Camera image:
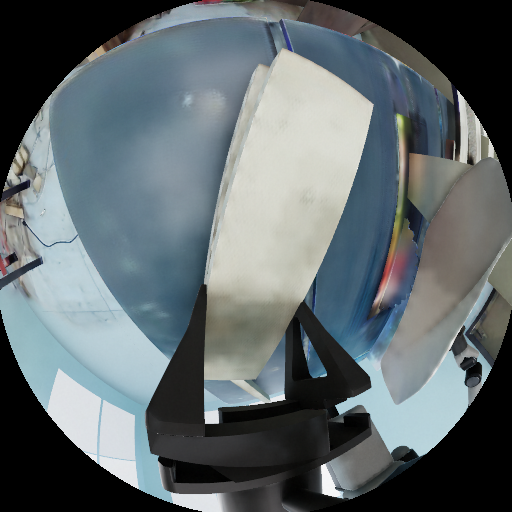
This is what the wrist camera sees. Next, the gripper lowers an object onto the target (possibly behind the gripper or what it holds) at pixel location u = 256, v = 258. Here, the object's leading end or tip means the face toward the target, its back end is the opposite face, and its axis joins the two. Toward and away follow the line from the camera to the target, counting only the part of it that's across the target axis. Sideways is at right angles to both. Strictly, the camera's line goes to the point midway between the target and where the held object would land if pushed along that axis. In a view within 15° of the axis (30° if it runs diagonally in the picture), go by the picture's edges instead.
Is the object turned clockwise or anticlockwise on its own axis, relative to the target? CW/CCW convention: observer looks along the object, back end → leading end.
clockwise
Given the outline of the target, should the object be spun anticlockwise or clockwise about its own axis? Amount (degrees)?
3 deg anticlockwise
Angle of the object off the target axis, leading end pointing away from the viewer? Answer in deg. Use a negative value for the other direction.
3
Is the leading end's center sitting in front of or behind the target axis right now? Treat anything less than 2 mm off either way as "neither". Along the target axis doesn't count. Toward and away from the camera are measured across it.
neither
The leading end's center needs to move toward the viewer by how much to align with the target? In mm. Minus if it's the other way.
-1
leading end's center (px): (260, 264)
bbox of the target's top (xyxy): [199, 61, 346, 355]
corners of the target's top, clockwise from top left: (258, 61), (346, 103), (255, 354), (199, 355)
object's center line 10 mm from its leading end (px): (264, 272)
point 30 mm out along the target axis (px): (270, 286)
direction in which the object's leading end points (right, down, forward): [-0.23, -0.44, 0.87]
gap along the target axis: 9 mm
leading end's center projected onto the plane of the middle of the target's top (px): (256, 257)
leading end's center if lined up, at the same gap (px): (259, 265)
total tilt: 3 deg
